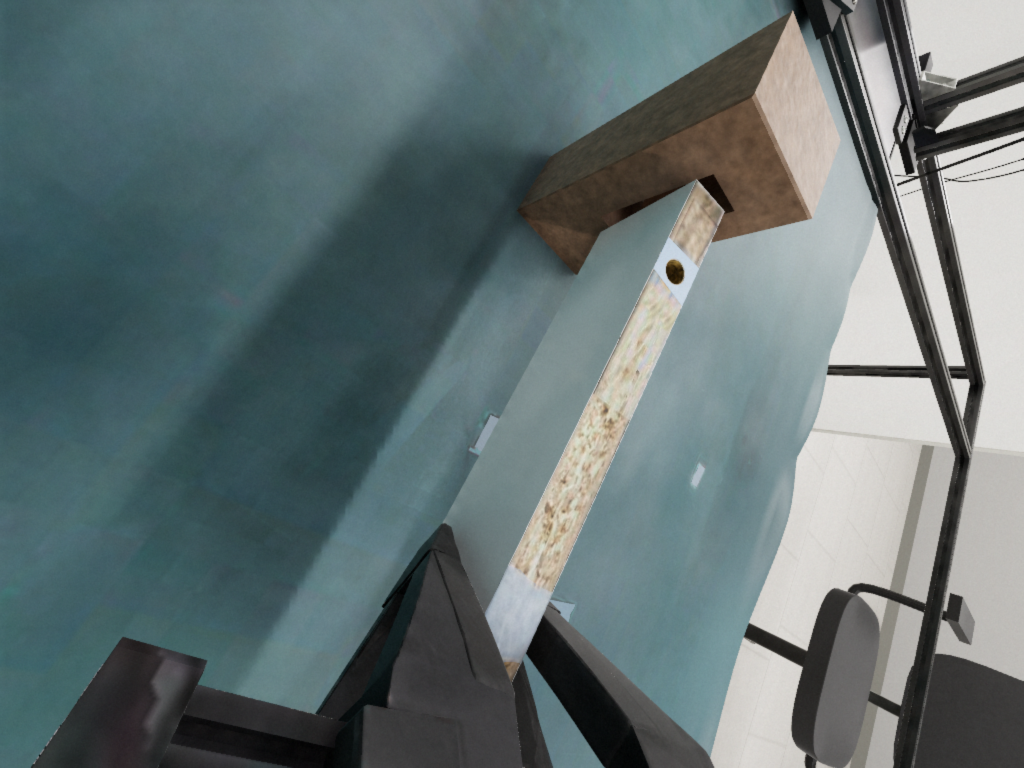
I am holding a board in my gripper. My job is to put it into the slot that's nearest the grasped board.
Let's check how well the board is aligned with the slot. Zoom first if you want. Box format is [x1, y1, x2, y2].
[350, 40, 930, 620]
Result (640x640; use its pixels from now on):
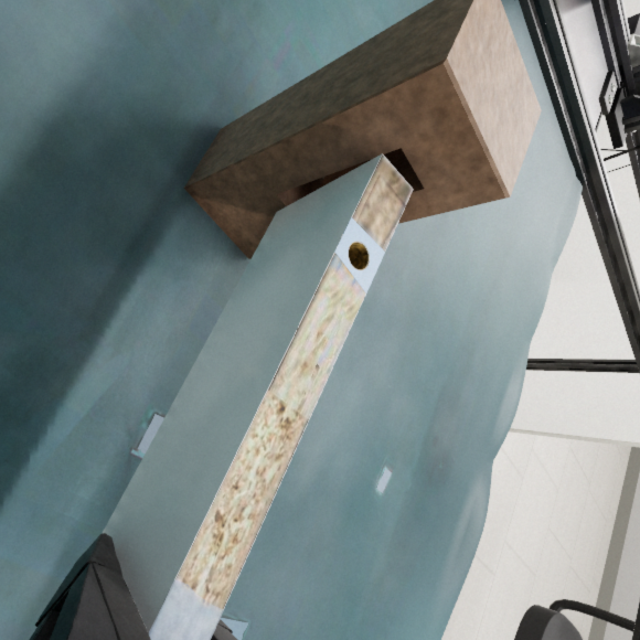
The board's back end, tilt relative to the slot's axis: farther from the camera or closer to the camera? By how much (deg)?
Farther, 1 degree
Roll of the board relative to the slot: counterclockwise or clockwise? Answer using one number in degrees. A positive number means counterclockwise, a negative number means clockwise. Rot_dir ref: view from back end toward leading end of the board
9
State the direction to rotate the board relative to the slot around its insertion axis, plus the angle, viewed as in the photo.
clockwise, 9°
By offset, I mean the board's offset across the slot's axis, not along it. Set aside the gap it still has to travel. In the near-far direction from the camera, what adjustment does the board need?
Move it farther from the camera.
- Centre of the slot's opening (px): (343,191)
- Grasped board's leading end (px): (337,201)
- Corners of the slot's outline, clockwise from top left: (276,194), (401,148), (424,188), (300,224)
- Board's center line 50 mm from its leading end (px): (281,313)
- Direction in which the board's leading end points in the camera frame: [0.46, -0.85, 0.26]
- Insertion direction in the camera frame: [0.46, -0.84, 0.28]
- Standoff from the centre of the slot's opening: 6.9 mm
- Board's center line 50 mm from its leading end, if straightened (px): (282,312)
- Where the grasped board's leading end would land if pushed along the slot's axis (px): (343,188)
